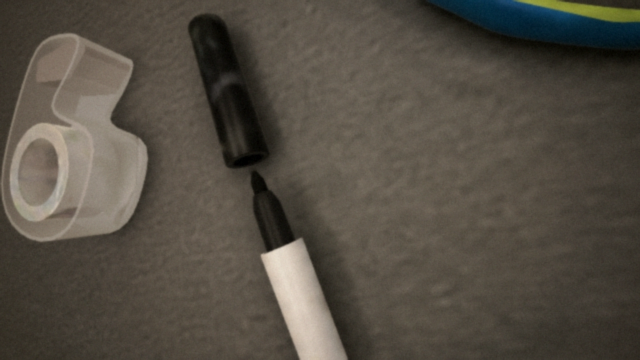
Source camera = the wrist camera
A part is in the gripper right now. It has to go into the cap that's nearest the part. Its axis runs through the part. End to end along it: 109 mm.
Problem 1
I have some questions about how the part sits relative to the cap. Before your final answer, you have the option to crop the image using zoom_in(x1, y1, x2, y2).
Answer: zoom_in(150, 120, 350, 320)
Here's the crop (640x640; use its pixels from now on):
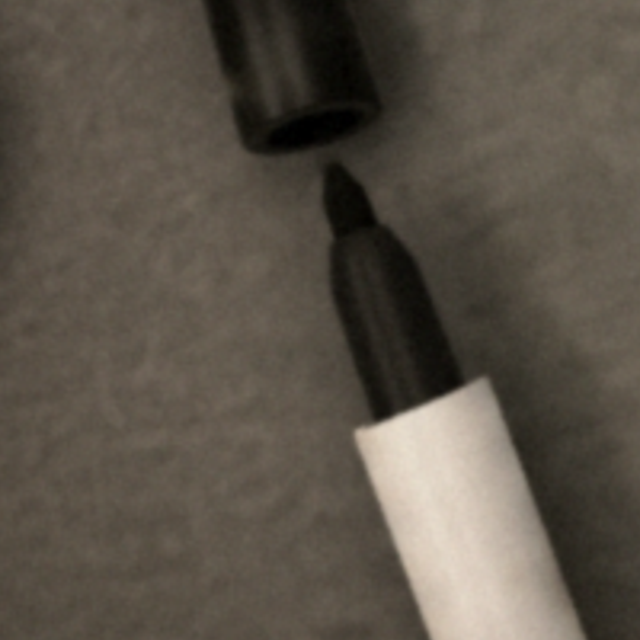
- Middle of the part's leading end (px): (331, 165)
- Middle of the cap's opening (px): (315, 129)
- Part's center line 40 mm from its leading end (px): (497, 591)
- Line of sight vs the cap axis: 73 degrees
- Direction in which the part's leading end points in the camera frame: [-0.38, -0.91, 0.13]
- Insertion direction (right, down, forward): [-0.33, -0.93, 0.15]
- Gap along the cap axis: 6.2 mm
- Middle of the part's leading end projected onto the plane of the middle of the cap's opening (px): (311, 102)

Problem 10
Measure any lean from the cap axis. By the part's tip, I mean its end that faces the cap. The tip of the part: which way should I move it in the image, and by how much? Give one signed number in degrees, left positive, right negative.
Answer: -3°

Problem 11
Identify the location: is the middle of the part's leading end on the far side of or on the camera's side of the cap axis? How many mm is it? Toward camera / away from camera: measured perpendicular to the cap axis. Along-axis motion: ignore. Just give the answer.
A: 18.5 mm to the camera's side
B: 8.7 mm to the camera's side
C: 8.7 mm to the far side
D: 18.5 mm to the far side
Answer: B

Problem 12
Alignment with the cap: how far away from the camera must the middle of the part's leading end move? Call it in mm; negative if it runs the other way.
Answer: 8.7
